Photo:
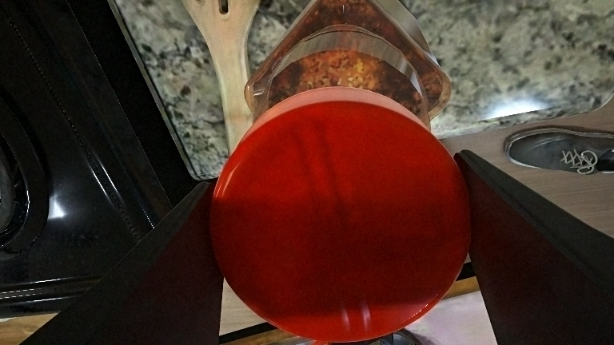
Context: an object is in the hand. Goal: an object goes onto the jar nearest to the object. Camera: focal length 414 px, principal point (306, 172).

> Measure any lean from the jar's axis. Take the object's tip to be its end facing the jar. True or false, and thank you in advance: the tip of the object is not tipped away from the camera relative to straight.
False
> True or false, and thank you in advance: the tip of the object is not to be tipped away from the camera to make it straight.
True
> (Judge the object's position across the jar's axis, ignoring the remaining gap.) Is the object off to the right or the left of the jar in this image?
The right
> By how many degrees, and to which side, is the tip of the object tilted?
4° to the left
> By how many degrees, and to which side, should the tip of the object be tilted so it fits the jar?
4° to the right
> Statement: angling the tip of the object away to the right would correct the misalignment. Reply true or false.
true
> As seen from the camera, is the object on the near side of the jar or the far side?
far
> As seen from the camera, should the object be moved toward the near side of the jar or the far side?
near
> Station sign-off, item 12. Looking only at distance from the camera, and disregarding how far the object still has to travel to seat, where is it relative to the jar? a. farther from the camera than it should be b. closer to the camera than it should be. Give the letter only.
a
